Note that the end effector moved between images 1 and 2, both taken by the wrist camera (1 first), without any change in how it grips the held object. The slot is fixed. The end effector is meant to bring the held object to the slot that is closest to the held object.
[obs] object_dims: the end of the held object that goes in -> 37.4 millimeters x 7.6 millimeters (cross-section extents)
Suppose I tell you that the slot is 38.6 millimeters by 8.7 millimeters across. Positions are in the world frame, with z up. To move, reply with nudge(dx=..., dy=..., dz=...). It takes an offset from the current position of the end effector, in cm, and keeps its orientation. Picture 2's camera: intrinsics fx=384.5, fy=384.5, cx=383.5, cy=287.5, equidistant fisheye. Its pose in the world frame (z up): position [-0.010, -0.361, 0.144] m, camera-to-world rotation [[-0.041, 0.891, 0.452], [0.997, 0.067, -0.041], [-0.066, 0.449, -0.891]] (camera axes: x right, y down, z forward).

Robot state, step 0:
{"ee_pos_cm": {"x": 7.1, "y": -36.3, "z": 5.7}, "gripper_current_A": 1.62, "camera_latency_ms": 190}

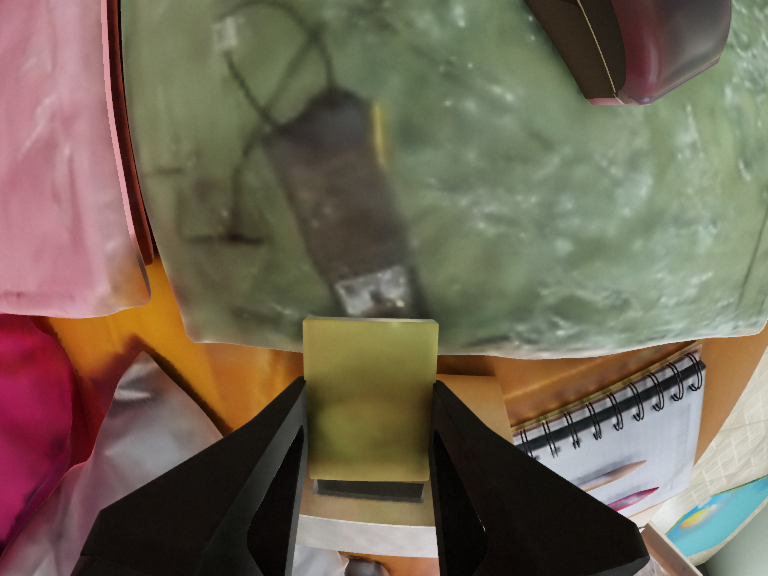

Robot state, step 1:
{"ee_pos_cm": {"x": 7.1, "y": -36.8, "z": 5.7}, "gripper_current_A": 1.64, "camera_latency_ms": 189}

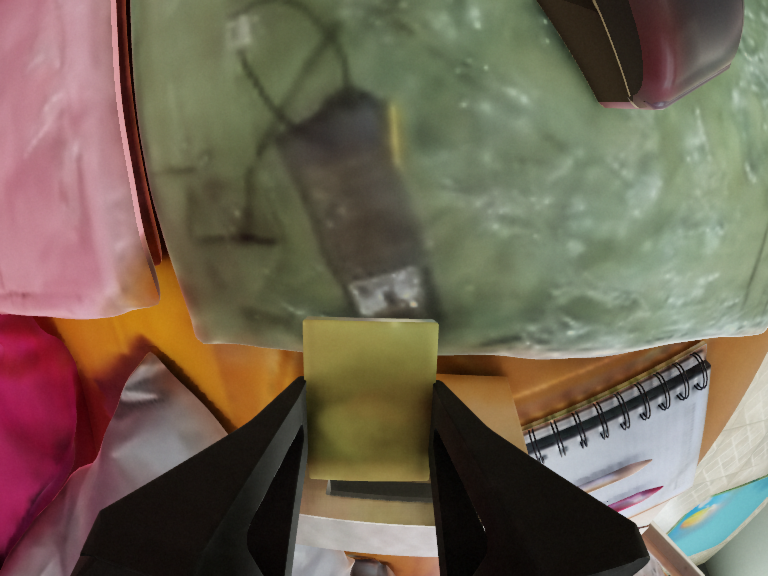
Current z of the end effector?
5.7
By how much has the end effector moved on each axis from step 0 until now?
{"x": 0.0, "y": -0.5, "z": 0.0}
